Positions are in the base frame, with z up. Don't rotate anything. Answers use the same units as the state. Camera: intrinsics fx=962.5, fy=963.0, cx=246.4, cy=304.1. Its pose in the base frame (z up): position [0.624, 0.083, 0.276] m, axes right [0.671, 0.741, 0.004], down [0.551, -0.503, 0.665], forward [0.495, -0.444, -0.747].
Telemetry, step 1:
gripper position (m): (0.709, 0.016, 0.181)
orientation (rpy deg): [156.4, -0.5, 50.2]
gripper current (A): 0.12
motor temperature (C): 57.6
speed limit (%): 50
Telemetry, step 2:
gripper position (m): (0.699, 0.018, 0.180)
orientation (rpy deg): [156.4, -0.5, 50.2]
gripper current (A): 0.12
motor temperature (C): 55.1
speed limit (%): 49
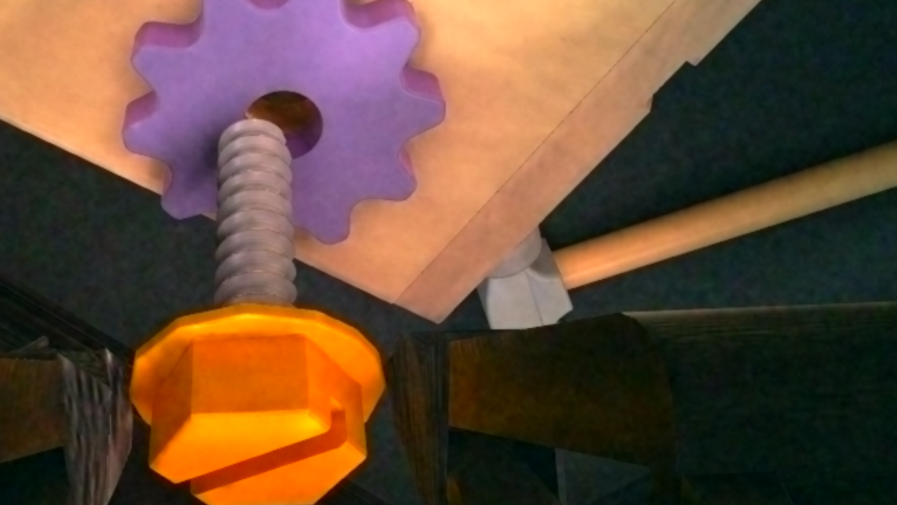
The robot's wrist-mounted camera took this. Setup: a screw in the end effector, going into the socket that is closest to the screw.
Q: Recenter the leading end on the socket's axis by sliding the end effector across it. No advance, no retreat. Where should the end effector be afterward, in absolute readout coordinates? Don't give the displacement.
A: (0.702, 0.022, 0.180)
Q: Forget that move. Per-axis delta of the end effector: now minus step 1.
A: (-0.010, 0.002, -0.001)
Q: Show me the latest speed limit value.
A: 49%
